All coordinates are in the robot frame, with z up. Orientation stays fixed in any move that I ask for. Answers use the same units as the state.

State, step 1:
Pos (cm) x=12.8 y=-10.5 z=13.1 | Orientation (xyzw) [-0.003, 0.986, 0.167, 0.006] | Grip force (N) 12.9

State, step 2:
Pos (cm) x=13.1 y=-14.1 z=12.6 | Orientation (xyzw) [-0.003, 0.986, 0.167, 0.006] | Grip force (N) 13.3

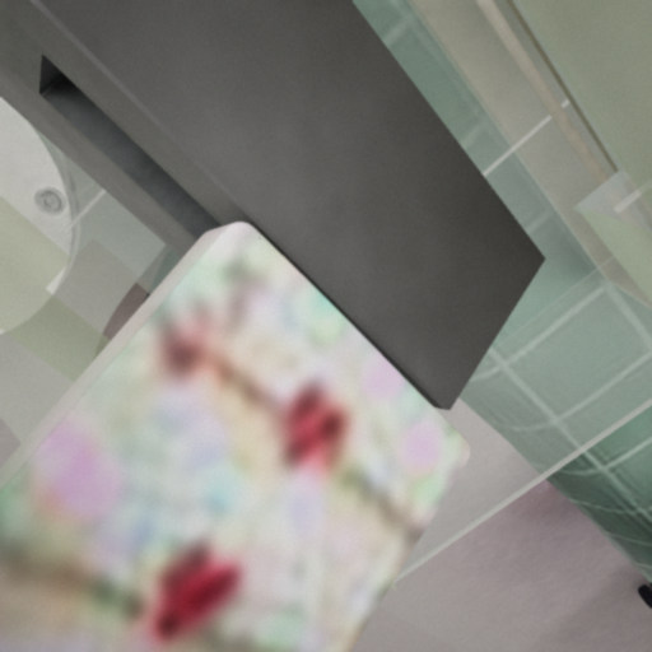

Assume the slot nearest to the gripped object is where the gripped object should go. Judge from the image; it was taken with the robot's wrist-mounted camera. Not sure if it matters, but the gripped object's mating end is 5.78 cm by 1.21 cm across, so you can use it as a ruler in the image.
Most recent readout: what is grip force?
13.3 N
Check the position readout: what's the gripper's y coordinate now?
-14.1
